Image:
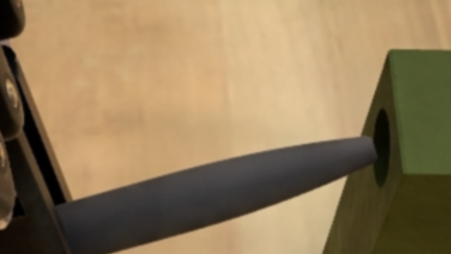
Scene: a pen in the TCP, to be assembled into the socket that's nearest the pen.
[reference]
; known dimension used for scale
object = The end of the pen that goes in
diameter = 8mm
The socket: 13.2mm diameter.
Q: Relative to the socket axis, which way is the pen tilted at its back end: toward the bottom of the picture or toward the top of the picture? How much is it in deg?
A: down, 17°
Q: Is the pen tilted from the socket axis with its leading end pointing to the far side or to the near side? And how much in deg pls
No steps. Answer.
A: near side, 11°
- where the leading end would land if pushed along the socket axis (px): [391, 148]
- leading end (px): [375, 148]
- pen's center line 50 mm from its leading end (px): [78, 233]
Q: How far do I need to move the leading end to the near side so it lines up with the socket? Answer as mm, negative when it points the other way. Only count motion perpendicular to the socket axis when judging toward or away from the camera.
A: -7.9
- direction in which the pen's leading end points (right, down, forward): [0.95, -0.27, -0.15]
